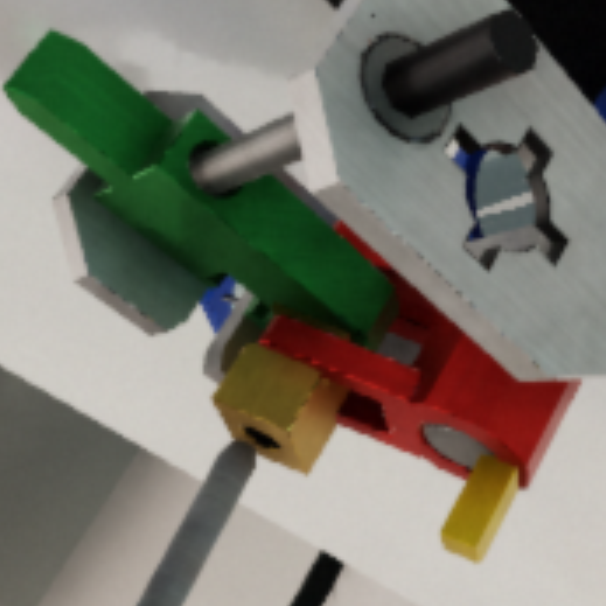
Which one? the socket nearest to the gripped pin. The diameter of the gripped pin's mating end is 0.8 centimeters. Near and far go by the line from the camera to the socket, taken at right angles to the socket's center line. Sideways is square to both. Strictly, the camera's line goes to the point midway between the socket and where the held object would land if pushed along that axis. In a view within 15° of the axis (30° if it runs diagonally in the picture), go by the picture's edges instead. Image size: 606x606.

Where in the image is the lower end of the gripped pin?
(245, 444)

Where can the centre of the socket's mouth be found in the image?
(261, 438)

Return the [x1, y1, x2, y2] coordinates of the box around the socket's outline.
[241, 427, 279, 449]

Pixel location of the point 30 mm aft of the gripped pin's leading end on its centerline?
(183, 562)

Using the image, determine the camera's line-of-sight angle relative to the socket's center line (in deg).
72°

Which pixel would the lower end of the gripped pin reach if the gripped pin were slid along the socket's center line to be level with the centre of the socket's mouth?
(252, 434)

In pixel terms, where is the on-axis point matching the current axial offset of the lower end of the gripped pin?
(254, 449)

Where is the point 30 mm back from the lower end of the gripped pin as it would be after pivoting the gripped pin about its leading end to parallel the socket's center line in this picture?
(175, 560)

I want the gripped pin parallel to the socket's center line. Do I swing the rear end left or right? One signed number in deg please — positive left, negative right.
3

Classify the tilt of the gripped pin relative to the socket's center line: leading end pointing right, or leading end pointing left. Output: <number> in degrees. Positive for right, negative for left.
-3
